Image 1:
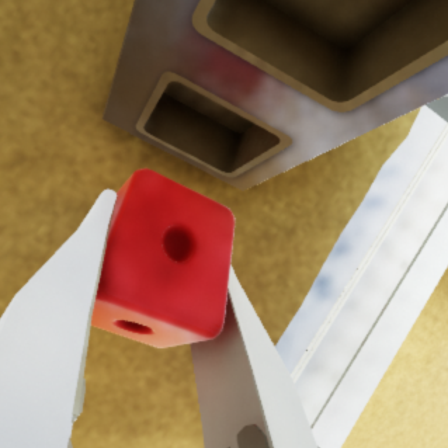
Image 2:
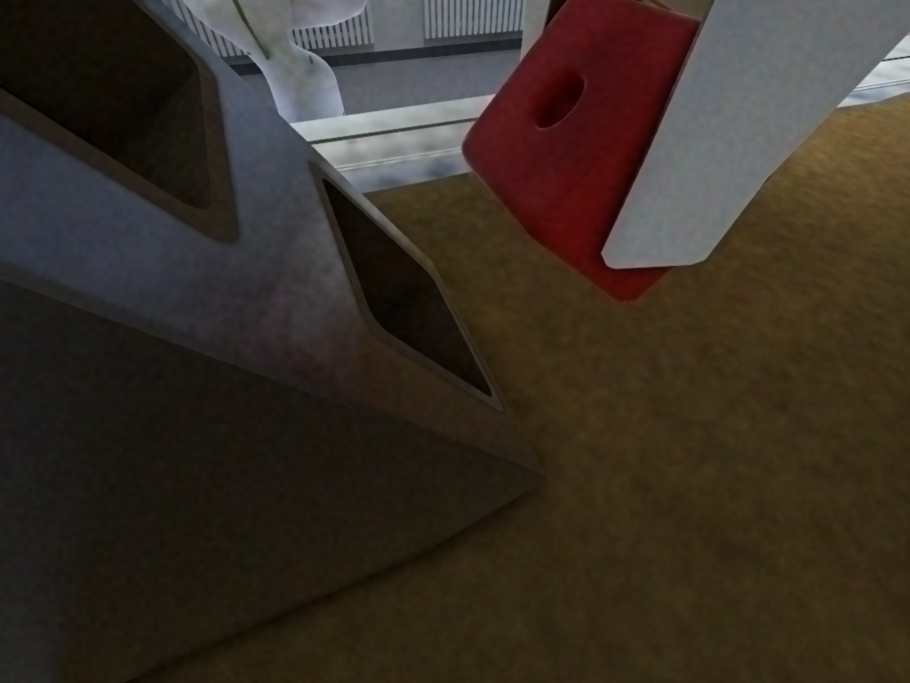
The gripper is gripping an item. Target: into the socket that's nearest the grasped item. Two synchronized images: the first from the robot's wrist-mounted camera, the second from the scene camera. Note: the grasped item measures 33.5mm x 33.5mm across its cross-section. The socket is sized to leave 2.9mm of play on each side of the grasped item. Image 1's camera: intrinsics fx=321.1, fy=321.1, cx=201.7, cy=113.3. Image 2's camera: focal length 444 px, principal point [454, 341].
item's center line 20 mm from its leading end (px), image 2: [619, 143]
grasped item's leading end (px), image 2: [539, 231]

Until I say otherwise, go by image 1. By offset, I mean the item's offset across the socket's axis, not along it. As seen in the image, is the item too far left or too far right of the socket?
Too far left

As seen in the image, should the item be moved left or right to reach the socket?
Right
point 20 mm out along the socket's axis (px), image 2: [495, 228]
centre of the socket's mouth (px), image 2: [412, 292]

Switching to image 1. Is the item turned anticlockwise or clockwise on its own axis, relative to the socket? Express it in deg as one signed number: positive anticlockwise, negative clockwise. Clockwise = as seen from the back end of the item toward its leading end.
-5

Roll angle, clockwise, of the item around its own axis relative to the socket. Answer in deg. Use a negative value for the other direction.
5
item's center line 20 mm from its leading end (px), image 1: [149, 271]

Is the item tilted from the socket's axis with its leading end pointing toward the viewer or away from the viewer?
away

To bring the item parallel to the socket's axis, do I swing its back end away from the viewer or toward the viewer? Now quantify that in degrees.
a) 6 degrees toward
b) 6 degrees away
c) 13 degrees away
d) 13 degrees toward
c
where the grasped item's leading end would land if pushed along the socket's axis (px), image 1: [194, 139]
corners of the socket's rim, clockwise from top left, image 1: [171, 77], [284, 140], [228, 174], [141, 130]
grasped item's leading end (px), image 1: [167, 206]
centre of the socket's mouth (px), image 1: [204, 134]

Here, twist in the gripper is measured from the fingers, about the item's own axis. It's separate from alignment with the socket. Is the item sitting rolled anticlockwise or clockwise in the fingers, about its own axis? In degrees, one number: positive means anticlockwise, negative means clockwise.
3
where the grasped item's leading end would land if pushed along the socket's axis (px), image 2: [432, 311]
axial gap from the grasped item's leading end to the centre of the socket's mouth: 26 mm
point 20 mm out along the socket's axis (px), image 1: [184, 185]

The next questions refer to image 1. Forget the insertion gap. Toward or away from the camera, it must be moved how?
Toward the camera

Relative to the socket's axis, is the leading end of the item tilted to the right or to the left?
left

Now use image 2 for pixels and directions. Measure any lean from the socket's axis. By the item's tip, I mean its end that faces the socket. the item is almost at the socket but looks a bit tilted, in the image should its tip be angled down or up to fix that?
its tip should be angled up.

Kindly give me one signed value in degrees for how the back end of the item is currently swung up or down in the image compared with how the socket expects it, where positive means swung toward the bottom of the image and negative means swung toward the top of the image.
-12°

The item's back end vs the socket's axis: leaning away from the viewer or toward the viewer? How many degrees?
8 degrees toward
